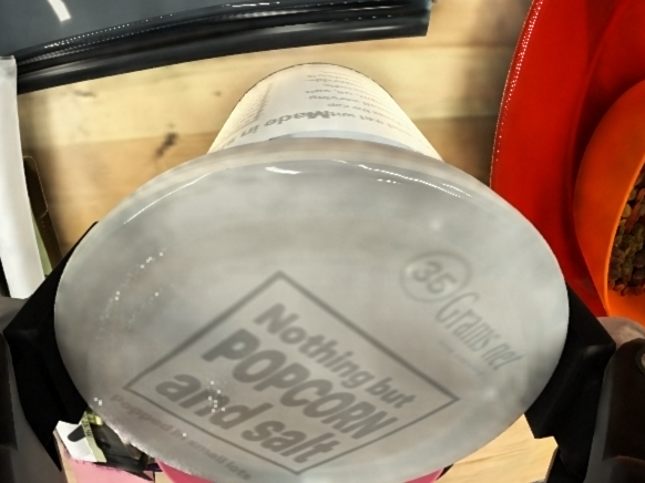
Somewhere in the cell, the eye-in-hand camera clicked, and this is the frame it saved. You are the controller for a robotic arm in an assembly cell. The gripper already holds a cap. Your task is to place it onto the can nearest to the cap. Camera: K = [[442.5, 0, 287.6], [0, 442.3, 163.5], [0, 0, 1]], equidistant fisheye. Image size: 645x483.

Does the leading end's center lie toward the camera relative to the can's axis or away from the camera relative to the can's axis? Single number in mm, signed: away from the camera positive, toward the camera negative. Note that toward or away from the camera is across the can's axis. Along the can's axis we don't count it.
-6.7

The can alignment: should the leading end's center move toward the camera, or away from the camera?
Away

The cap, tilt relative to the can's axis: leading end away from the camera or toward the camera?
Toward

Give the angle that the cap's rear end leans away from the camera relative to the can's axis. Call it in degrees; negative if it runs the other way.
5

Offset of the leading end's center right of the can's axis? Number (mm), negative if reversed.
-2.8
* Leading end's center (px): (310, 365)
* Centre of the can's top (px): (325, 299)
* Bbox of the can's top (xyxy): [156, 130, 493, 405]
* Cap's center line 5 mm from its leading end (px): (310, 390)
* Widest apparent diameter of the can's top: 338 px
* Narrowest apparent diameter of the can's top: 274 px
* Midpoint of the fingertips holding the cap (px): (311, 246)
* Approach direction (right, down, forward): [0.05, -0.35, 0.94]
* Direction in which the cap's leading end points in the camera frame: [0.04, -0.43, 0.90]
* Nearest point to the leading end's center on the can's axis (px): (328, 391)
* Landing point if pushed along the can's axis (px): (311, 274)
